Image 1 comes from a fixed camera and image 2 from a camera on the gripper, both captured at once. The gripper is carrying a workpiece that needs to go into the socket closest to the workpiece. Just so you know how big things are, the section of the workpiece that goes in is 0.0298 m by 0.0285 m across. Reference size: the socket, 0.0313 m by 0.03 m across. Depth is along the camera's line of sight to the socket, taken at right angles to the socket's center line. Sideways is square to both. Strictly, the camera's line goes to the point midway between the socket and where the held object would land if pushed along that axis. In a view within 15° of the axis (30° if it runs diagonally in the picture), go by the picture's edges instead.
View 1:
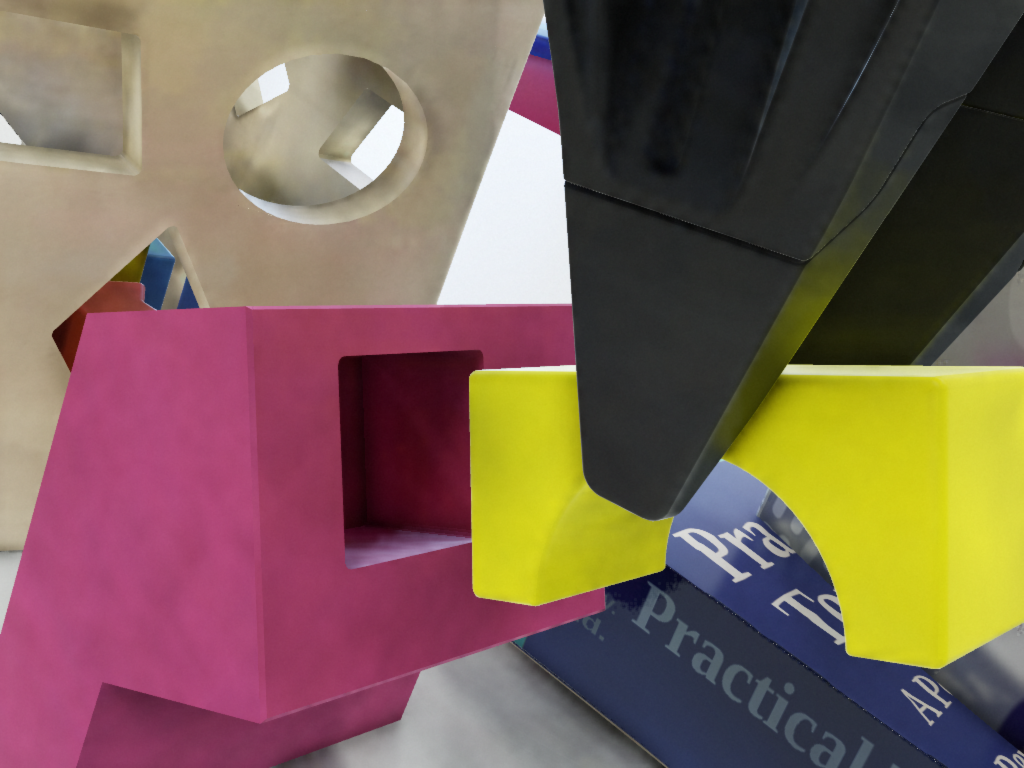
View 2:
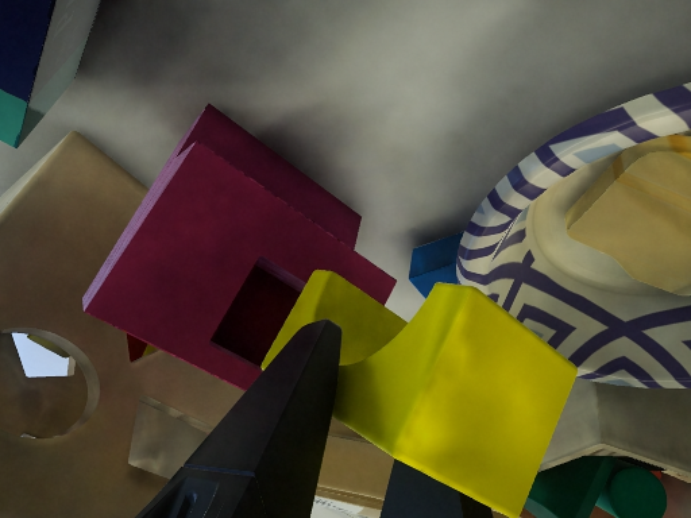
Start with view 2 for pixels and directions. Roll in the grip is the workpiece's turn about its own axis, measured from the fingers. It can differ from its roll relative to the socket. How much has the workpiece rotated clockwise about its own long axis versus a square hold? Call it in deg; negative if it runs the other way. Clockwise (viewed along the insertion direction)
0
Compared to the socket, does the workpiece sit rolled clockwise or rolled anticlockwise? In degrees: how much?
1 degree clockwise
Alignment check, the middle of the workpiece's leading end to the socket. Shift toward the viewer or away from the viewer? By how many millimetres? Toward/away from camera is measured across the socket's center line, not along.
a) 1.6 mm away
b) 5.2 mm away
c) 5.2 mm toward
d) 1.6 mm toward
c
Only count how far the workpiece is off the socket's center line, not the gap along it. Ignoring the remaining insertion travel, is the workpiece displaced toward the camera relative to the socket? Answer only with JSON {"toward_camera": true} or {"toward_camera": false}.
{"toward_camera": false}
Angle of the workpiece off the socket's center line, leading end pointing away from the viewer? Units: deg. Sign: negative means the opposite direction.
0
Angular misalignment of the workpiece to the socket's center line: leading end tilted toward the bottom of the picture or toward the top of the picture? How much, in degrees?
0 degrees
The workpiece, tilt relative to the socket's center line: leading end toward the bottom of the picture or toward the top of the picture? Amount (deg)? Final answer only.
0 degrees
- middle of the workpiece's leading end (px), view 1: [540, 473]
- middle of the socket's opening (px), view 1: [418, 453]
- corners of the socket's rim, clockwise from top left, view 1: [337, 356], [483, 349], [488, 538], [344, 570]
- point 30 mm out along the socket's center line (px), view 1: [582, 463]
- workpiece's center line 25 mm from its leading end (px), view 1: [704, 486]
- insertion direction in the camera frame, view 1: [-0.78, -0.01, 0.63]
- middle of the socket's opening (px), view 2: [277, 323]
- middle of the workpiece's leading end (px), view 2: [331, 343]
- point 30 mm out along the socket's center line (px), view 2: [319, 339]
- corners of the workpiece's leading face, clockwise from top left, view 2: [313, 267], [395, 322], [347, 415], [257, 367]
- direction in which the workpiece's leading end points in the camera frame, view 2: [-0.47, -0.03, 0.88]
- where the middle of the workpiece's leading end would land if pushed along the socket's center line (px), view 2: [292, 327]
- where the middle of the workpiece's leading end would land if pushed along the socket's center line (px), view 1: [394, 463]
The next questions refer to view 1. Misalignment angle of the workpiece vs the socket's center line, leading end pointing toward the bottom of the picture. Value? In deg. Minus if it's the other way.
-1
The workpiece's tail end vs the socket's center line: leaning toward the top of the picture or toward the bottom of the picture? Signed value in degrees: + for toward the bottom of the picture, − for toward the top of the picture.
1
